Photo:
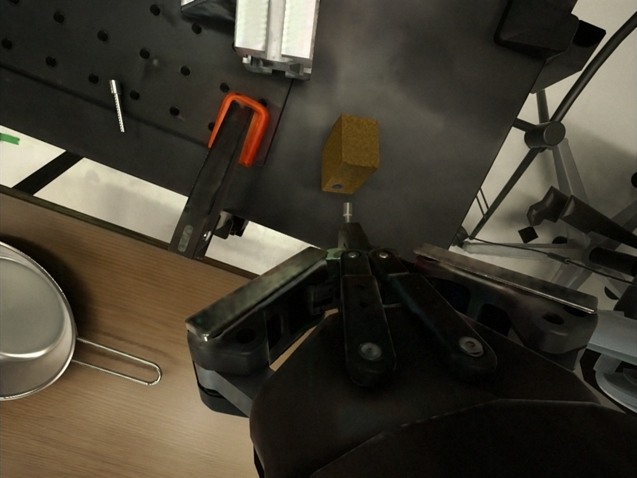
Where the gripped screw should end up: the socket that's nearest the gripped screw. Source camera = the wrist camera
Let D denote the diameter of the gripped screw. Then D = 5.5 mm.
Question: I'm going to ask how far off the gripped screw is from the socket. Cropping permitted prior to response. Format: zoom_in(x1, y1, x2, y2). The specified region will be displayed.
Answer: zoom_in(280, 140, 380, 240)
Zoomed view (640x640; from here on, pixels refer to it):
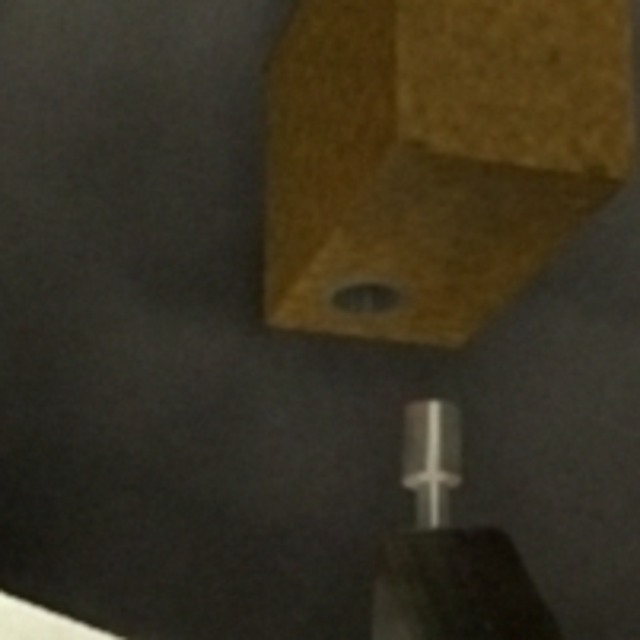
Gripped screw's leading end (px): (430, 408)
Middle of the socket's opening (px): (367, 298)
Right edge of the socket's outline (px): (404, 298)
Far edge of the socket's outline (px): (368, 313)
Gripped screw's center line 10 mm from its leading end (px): (432, 509)
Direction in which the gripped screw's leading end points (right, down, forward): [0.00, -0.97, 0.22]
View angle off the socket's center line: 66.7 degrees
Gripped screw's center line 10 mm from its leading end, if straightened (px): (431, 509)
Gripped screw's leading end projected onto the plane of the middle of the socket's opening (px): (429, 286)
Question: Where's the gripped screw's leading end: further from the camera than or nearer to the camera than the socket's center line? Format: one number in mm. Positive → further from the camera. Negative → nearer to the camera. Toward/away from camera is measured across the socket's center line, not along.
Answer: -2.5
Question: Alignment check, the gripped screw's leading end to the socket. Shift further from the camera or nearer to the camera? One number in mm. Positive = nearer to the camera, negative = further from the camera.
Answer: -2.5
